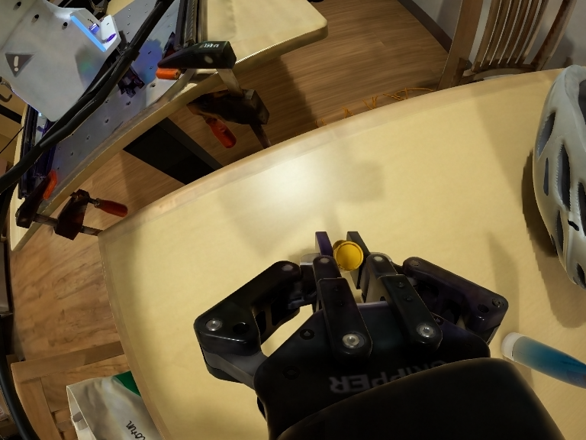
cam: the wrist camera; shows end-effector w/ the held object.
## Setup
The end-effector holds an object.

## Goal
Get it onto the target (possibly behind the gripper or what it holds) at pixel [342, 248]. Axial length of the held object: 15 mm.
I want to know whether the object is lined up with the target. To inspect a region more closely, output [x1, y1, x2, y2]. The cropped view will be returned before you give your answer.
[290, 220, 390, 320]
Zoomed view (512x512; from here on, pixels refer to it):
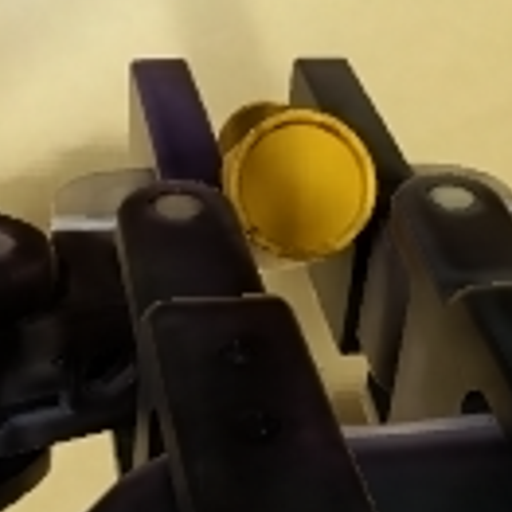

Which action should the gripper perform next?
Swing the object's tail end 9° left and 6° down in the image, pivoting on its leading end. Shift the object 1 mm right and 8 mm up in the image. Then guide it straight on.

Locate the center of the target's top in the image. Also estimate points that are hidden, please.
[269, 145]

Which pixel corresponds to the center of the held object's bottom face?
[274, 202]

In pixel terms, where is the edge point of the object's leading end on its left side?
[207, 202]

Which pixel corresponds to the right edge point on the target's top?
[311, 144]

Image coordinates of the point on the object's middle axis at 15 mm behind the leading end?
[303, 184]

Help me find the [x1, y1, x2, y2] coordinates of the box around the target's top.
[227, 103, 311, 187]

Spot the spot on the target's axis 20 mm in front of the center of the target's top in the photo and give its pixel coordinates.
[274, 136]

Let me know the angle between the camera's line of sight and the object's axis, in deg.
13°

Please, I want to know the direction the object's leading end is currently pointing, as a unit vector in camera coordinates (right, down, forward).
[-0.01, 0.27, 0.96]

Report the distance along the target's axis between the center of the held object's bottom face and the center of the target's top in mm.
Hard to tell when looking along the axis: about 24 to 44 mm. A look from the side would help.

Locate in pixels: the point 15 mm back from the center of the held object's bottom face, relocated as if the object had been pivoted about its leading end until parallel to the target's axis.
[279, 200]

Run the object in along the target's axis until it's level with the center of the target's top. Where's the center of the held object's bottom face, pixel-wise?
[265, 205]

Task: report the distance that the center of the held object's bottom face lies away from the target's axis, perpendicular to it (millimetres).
8 mm
